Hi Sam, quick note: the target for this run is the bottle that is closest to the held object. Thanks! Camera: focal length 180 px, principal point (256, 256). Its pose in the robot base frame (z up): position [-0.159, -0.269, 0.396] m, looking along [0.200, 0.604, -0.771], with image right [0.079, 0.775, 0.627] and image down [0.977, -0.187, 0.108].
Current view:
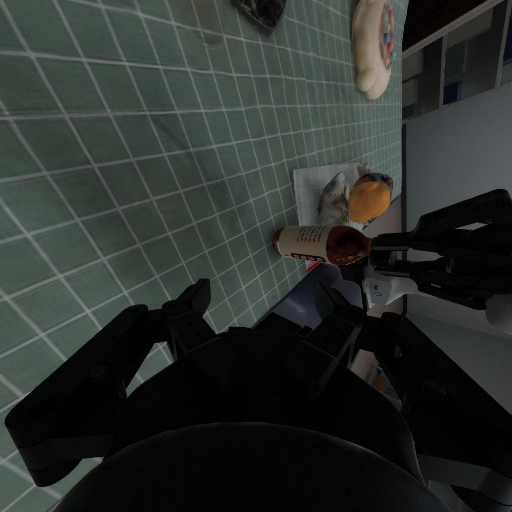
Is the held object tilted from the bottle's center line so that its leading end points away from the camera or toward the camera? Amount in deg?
2° away
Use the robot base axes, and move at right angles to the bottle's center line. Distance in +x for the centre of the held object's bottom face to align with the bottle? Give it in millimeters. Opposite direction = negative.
-8.2
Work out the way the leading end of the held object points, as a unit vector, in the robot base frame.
[-0.01, 0.03, -1.00]
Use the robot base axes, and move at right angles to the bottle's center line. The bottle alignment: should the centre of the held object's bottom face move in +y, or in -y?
+y
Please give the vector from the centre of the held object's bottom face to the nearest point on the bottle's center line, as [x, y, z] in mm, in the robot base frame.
[-8.2, 12.6, 0.0]
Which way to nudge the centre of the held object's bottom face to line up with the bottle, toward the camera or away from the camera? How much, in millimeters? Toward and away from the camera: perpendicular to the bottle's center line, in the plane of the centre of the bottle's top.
Hard to tell from this view: probably between 3.0 mm away and 19.0 mm away. A closer look or another angle would help.
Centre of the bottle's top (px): (370, 247)
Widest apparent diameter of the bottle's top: 19 px
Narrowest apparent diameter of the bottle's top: 7 px
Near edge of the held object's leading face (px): (369, 254)
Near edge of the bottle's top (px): (367, 246)
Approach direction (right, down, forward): [-0.63, -0.11, 0.77]
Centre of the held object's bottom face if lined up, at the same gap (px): (378, 247)
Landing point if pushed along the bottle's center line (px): (367, 254)
